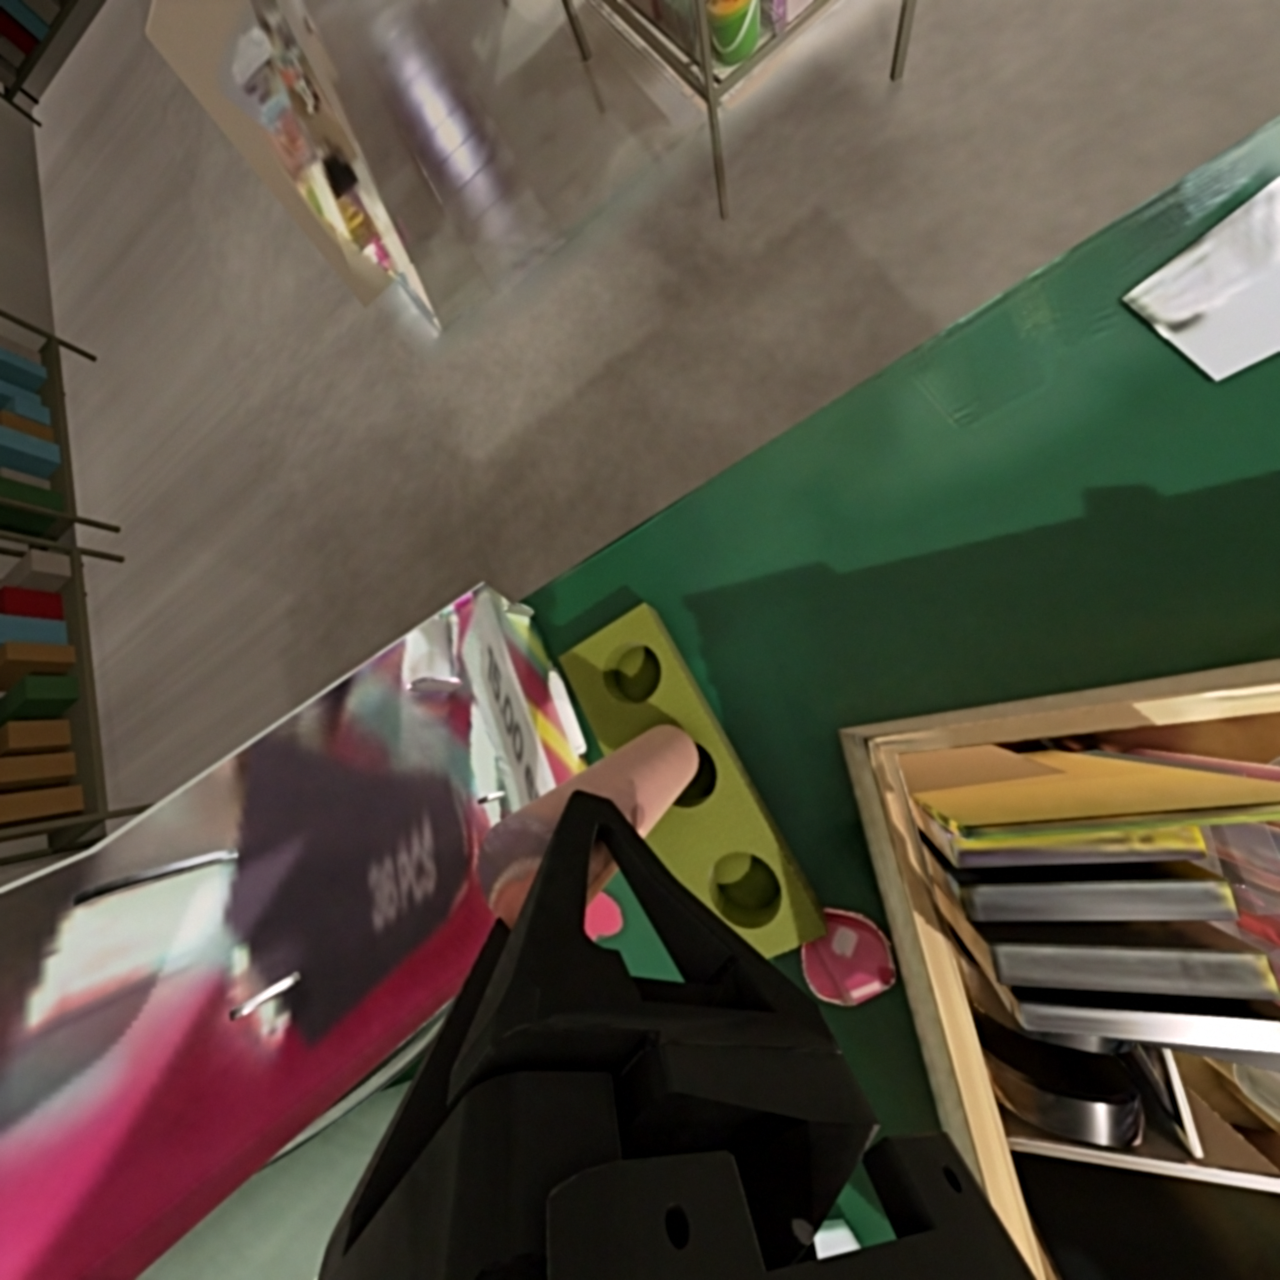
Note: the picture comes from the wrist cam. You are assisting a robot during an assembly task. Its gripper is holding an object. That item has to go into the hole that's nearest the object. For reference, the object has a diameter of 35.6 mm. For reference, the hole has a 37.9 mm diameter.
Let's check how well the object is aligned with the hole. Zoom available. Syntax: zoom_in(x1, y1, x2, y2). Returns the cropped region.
zoom_in(580, 650, 780, 850)
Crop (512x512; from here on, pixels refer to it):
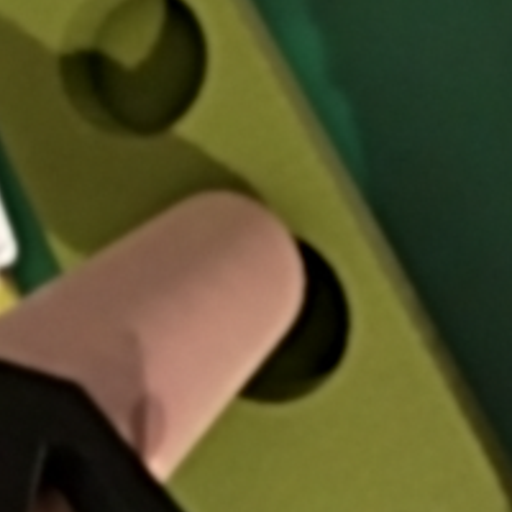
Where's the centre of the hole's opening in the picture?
[264, 315]
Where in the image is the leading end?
[226, 270]
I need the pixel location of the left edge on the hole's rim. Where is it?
[183, 310]
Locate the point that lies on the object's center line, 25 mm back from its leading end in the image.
[186, 305]
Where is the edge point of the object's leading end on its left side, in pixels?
[151, 265]
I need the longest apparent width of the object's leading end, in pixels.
166
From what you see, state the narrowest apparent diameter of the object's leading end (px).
146
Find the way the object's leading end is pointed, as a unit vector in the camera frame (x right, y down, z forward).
[0.38, -0.02, 0.92]
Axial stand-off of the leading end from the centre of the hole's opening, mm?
5 mm
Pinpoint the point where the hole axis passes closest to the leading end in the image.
[259, 319]
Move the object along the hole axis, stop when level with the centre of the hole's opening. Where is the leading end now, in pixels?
[232, 267]
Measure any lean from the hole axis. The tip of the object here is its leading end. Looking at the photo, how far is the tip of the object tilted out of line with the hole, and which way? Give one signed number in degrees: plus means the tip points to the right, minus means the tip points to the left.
4.1°
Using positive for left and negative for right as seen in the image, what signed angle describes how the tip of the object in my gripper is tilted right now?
-4.1°
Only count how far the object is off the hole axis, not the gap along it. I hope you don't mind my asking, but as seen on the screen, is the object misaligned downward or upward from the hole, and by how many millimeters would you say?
Upward, 10 mm
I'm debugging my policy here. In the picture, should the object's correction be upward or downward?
Downward
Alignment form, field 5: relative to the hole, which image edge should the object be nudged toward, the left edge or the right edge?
Right edge
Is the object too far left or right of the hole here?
left
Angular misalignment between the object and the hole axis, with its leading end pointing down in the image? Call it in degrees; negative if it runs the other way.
-8.3
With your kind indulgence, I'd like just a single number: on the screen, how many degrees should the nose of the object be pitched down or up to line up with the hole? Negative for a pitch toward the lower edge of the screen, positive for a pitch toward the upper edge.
-8.3°
